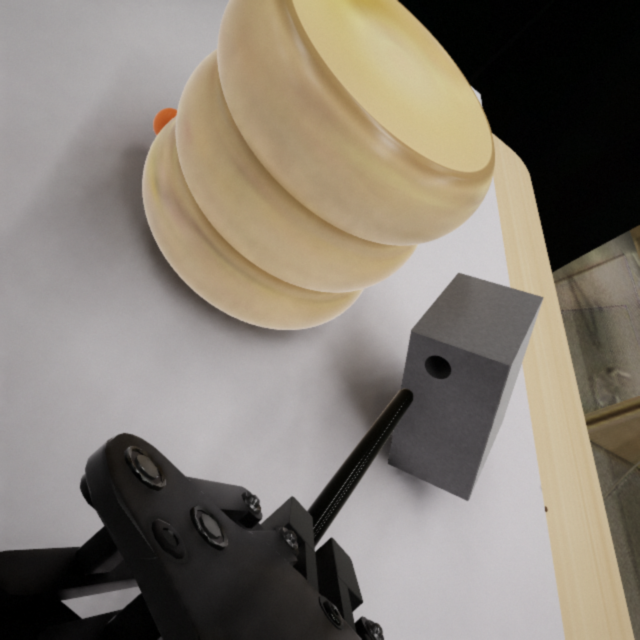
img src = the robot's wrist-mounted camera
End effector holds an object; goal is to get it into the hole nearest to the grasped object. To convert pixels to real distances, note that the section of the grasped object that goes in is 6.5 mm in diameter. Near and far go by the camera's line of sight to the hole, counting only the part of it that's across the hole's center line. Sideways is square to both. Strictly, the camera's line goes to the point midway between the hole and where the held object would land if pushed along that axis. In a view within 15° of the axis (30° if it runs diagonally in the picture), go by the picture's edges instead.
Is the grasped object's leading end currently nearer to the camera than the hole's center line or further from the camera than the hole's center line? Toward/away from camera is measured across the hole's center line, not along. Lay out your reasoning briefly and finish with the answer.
Leading end at [408, 392], hole at [437, 367]
Gap along the axis ≈ 15.6 mm
Pushed straight in, it lands at [425, 368]
Its miss has a component of 8.0 px further from the camera
Scale that way ≈ 2.19 px/mm
Offset = 8.0 / 2.19 = 3.7 mm
Answer: further
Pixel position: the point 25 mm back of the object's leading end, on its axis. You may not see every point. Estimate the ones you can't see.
[376, 437]
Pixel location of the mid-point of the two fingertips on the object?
[297, 544]
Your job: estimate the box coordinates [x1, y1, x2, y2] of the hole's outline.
[424, 355, 451, 379]
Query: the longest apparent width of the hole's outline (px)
28
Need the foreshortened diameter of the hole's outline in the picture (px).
21
